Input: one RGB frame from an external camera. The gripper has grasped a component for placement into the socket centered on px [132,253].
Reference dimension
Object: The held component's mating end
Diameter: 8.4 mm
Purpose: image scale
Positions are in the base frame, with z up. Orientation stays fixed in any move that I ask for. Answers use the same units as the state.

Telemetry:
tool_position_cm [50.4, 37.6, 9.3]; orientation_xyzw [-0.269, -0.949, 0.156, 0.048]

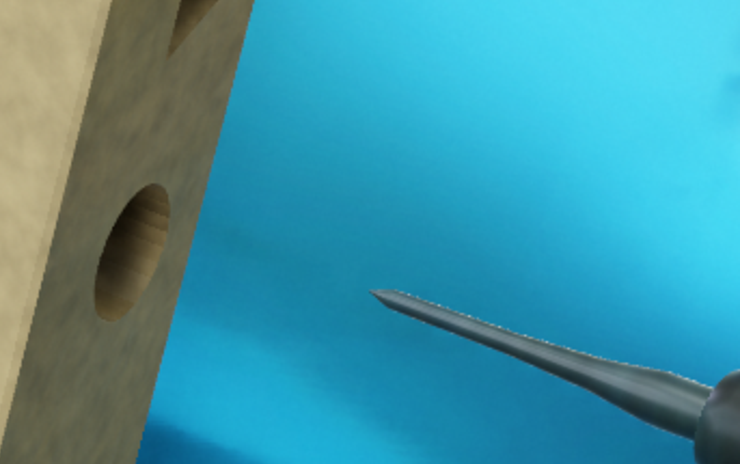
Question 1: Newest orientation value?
[-0.269, -0.949, 0.156, 0.048]
